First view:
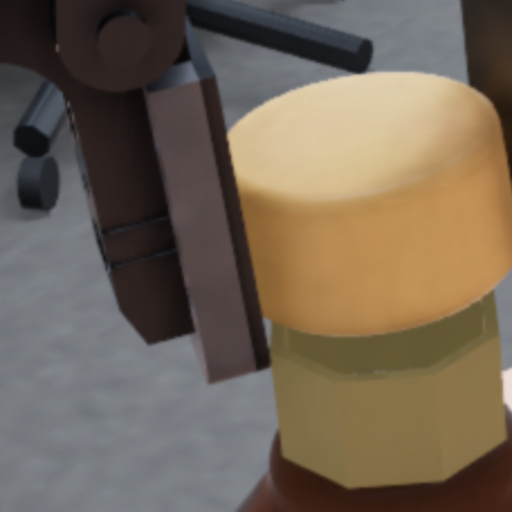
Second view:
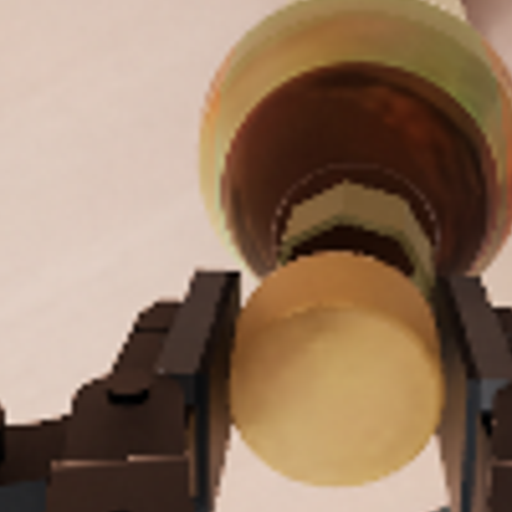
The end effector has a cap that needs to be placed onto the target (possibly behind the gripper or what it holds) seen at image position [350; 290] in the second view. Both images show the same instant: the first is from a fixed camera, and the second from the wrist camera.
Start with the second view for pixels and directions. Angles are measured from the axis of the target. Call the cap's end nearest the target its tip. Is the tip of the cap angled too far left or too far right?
Too far left
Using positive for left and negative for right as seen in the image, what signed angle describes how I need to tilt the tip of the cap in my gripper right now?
-4°
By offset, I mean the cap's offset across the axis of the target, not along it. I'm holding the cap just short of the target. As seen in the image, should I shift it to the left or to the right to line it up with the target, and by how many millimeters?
To the right, 1.4 mm
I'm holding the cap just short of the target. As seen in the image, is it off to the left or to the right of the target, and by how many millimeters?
To the left, 1.4 mm
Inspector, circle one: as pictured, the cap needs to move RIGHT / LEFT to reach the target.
Right
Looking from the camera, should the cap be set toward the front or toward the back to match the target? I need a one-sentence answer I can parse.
It should be set toward the front.
